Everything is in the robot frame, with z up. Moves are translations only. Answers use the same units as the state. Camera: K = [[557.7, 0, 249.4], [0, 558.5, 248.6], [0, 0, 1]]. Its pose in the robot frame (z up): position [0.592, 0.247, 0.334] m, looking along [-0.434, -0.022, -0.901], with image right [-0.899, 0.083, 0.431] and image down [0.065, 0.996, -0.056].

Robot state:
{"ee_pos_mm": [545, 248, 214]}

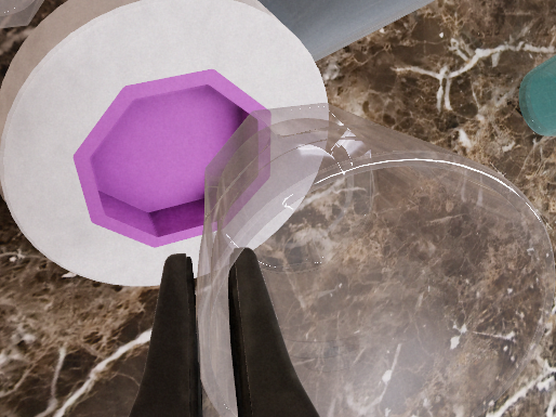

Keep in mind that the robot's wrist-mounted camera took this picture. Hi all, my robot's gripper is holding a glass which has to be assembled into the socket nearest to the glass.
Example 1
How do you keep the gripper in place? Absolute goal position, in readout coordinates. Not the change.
[545, 248, 214]
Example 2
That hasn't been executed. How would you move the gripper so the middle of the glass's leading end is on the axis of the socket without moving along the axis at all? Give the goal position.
[576, 257, 205]
